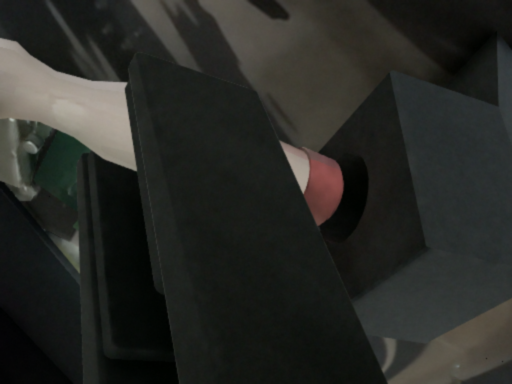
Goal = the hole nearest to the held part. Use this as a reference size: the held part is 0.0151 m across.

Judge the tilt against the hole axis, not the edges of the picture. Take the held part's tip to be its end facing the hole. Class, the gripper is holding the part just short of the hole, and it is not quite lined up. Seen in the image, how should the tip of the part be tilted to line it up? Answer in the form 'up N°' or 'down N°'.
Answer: up 4.9°
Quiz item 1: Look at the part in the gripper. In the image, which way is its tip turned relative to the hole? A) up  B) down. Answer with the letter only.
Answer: B
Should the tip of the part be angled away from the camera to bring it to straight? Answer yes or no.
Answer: no
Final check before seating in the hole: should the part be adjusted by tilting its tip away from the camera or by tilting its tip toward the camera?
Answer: It should be adjusted by tilting its tip 5.2° toward the camera.
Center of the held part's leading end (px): (325, 194)
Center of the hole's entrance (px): (341, 197)
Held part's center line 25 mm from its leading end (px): (219, 157)
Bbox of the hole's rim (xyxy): [317, 151, 368, 244]
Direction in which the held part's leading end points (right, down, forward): [0.85, 0.28, 0.45]
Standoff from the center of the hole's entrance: 3.8 mm
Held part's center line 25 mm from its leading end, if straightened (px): (212, 167)
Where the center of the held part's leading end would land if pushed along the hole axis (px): (340, 198)
